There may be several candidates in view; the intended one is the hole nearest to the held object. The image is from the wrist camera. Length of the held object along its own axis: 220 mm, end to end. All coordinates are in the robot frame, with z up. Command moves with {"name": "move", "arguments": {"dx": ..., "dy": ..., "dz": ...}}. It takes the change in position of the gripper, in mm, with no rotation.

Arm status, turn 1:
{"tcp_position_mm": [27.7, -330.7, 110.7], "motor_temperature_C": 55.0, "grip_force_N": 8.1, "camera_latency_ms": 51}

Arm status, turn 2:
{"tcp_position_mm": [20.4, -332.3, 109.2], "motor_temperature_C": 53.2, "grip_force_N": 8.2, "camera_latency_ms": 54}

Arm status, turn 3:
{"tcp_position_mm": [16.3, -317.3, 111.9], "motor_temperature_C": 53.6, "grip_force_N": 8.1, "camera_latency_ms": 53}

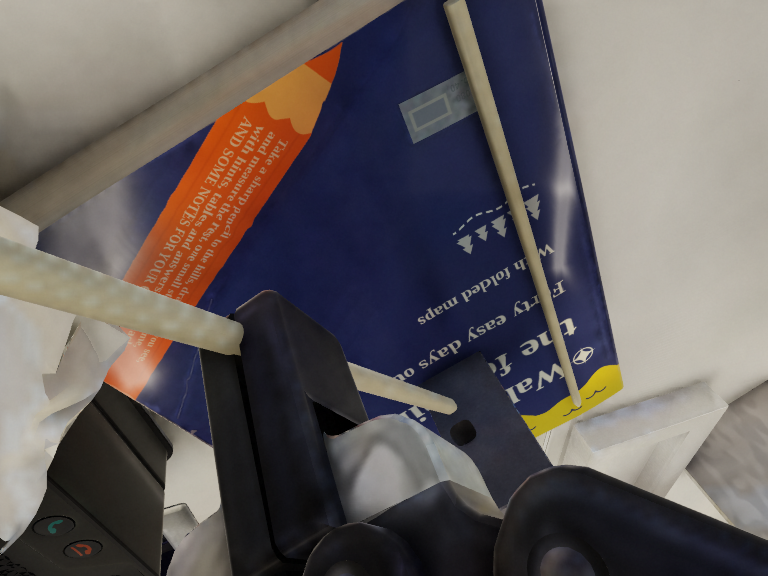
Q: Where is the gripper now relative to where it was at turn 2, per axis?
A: [-4.1, 15.0, 2.7]
